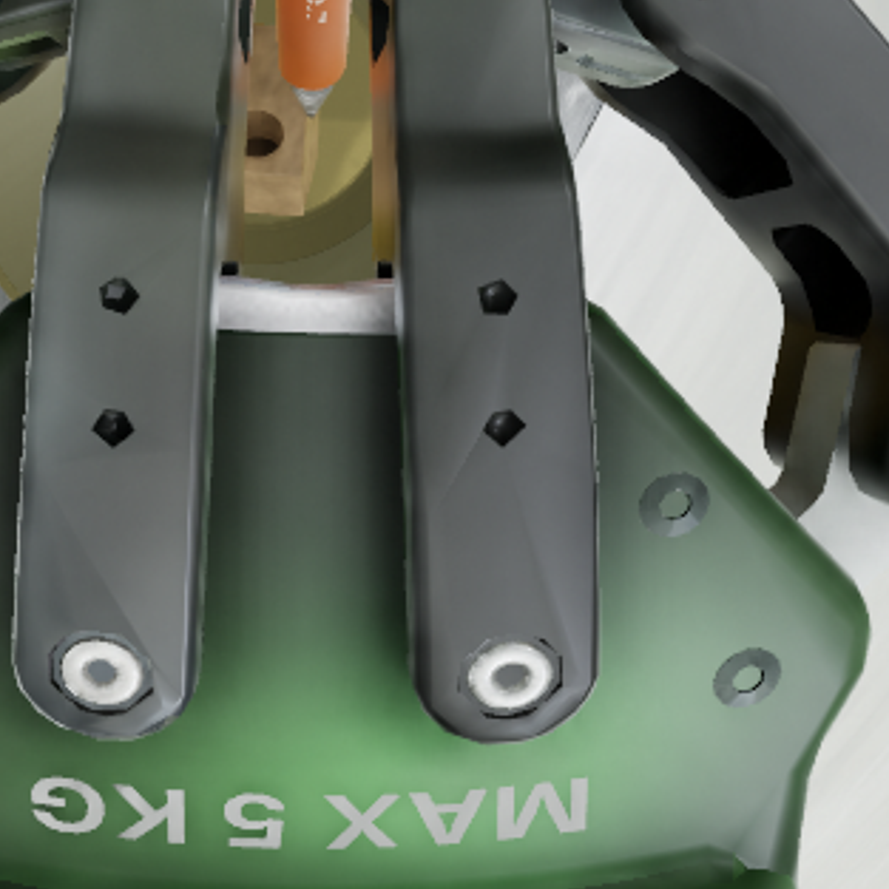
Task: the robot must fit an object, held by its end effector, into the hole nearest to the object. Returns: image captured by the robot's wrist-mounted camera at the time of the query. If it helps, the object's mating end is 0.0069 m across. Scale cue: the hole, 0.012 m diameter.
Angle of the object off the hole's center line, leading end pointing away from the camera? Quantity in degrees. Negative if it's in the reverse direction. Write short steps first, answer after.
Leading end at (310, 115)
30 mm back along its center line: (312, 41)
If it were straight, that would be at (311, 28)
The difference has a component of 12.1 px nearer to the camera
At about 4.69 px/mm, that's 12.1 / 4.69 = 2.6 mm
Its tail end leans asin(2.6 / 30) = 5° that way, so its leading end points further from the camera
Answer: 5

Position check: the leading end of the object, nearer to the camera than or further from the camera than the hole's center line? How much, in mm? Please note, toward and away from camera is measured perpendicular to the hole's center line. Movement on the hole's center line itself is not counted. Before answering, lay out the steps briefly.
Leading end at (310, 115), hole at (255, 133)
Gap along the axis ≈ 23.2 mm
Pushed straight in, it lands at (310, 169)
Its miss has a component of 37.5 px nearer to the camera
Scale that way ≈ 4.01 px/mm
Offset = 37.5 / 4.01 = 9.4 mm
Answer: nearer, 9.4 mm
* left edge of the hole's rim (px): (227, 133)
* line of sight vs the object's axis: 26°
